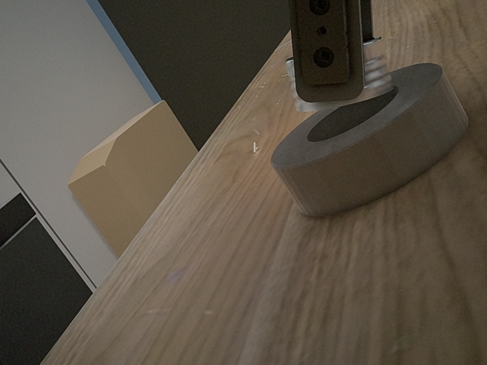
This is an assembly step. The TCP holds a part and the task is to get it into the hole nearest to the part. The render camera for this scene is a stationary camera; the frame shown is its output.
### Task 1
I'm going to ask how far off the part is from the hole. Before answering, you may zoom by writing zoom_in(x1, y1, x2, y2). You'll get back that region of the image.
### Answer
zoom_in(250, 0, 440, 190)
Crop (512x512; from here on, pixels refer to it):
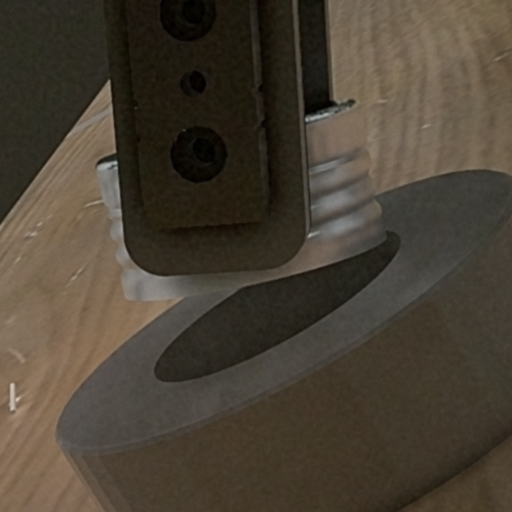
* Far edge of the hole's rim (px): [258, 277]
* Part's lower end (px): [253, 266]
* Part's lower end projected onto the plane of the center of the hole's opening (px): [276, 304]
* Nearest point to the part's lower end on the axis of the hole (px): [252, 266]
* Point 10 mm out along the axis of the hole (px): [238, 242]
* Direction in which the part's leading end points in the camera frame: [0.24, 0.95, 0.21]
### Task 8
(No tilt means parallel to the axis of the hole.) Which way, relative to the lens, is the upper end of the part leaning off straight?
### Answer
Away from the lens
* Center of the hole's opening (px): [274, 305]
